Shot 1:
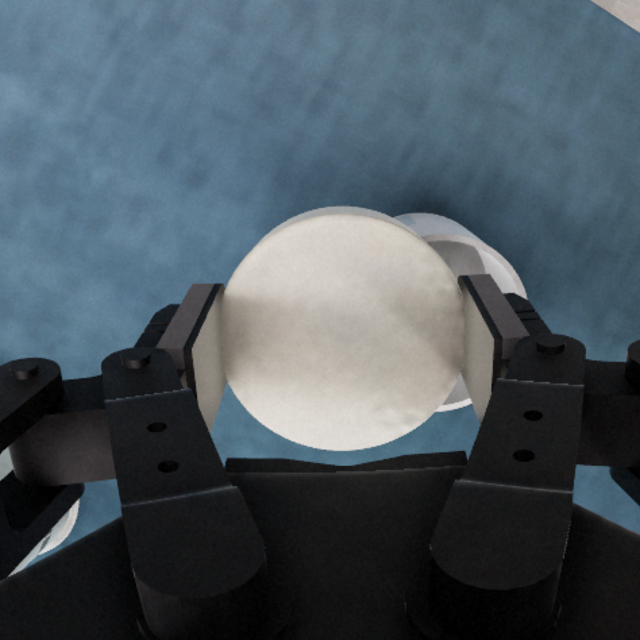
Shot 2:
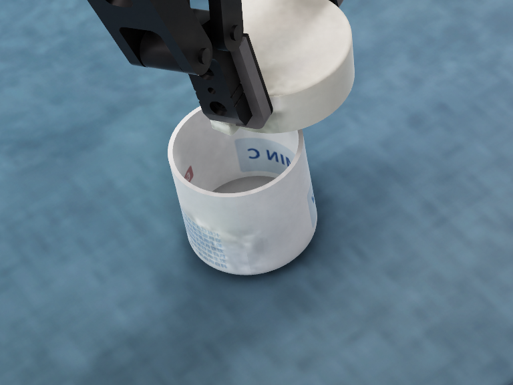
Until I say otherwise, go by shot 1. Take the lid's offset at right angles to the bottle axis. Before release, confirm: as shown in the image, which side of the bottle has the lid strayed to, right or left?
Left
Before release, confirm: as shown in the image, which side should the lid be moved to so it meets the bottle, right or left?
Right
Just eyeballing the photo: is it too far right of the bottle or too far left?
It's too far left.
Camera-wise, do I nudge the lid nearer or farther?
farther
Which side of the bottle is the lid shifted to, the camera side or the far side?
The camera side, 14 mm.
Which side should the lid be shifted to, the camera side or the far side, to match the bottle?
The far side, 14 mm.
